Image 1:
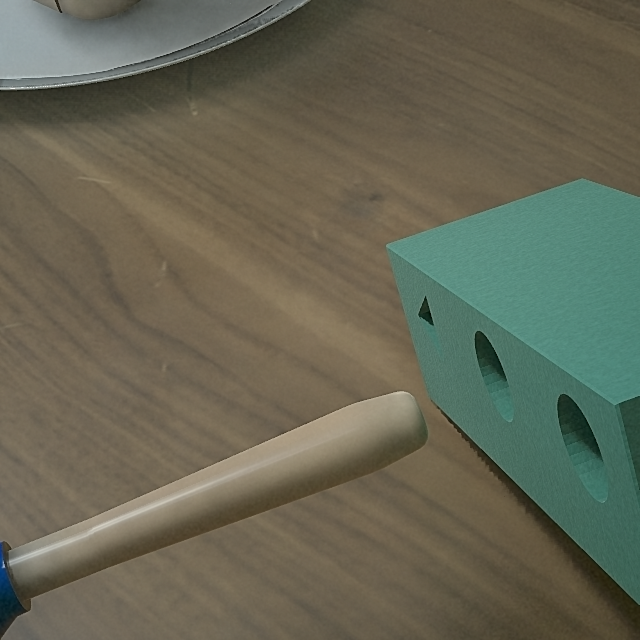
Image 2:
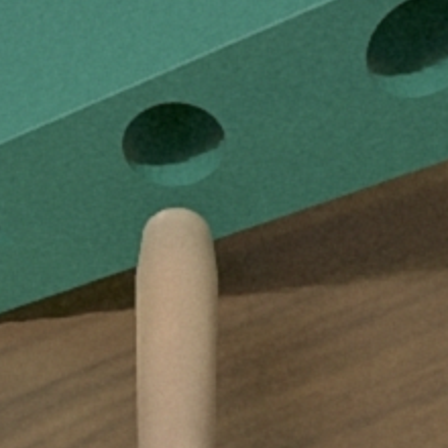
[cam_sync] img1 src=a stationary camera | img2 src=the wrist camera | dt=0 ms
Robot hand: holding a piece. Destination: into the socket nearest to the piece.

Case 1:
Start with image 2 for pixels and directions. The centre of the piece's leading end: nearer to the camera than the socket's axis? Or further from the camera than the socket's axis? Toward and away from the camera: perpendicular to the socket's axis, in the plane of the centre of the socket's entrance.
Further
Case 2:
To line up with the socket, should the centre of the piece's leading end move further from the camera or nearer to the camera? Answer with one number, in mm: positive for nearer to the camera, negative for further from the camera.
+4
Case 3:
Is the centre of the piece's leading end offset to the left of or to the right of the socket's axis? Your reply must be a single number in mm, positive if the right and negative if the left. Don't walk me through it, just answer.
0
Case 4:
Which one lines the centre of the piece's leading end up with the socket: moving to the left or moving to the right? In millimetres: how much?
0 mm
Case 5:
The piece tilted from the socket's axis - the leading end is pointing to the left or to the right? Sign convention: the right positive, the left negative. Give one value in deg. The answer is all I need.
+2
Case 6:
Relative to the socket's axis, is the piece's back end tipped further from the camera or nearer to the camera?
Further
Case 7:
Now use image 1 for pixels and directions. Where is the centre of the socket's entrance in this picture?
(493, 376)
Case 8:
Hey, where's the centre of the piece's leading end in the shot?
(421, 414)
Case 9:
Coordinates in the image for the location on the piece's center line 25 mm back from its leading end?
(321, 454)
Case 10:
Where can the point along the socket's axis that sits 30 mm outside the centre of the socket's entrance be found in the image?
(373, 418)
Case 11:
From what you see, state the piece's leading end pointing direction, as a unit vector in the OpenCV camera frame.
[0.93, -0.37, 0.05]
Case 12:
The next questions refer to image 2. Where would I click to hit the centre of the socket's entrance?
(174, 146)
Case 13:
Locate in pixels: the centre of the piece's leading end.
(177, 223)
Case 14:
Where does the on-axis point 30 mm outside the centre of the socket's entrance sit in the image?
(177, 251)
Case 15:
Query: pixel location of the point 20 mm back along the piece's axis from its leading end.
(176, 303)
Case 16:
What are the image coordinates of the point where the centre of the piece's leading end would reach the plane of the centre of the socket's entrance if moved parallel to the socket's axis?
(175, 160)
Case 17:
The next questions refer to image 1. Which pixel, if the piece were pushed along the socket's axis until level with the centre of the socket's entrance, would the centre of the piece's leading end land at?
(495, 388)
